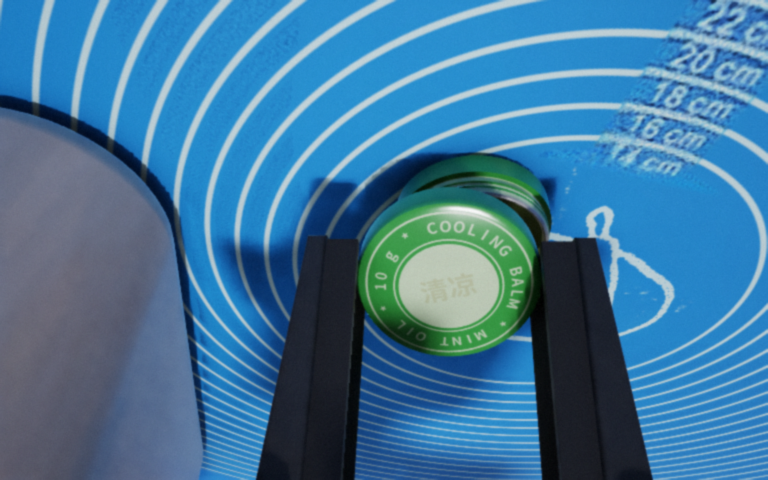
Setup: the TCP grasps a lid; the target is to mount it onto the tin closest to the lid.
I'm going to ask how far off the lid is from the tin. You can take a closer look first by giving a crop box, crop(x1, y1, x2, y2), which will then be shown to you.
crop(300, 10, 650, 360)
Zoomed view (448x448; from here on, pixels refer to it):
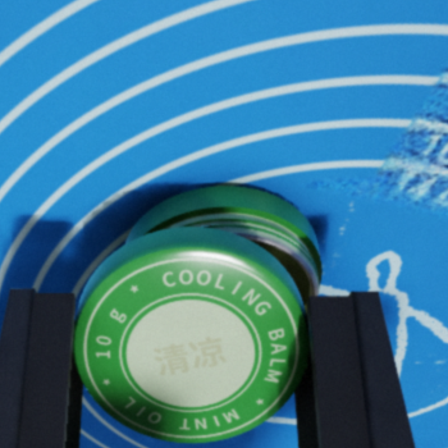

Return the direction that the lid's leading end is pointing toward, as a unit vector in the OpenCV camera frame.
[0.08, -0.47, 0.88]

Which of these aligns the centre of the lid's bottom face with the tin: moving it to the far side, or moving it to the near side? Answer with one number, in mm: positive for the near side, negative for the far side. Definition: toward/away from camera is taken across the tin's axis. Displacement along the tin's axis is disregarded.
-3.9

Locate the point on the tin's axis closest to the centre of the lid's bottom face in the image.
(223, 342)

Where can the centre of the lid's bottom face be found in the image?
(188, 331)

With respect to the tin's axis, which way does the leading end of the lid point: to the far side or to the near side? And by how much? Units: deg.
20° to the far side

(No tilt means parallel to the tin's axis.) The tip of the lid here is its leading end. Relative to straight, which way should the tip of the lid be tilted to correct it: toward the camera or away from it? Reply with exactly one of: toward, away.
toward

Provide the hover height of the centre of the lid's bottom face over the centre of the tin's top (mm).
10.9

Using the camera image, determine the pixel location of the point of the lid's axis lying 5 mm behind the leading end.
(189, 344)

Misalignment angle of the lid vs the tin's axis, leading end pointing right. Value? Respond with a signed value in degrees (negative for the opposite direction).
-1

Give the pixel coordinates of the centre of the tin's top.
(221, 302)

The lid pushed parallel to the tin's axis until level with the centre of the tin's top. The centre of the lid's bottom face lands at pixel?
(188, 291)

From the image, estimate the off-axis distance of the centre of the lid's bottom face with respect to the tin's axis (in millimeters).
8.0
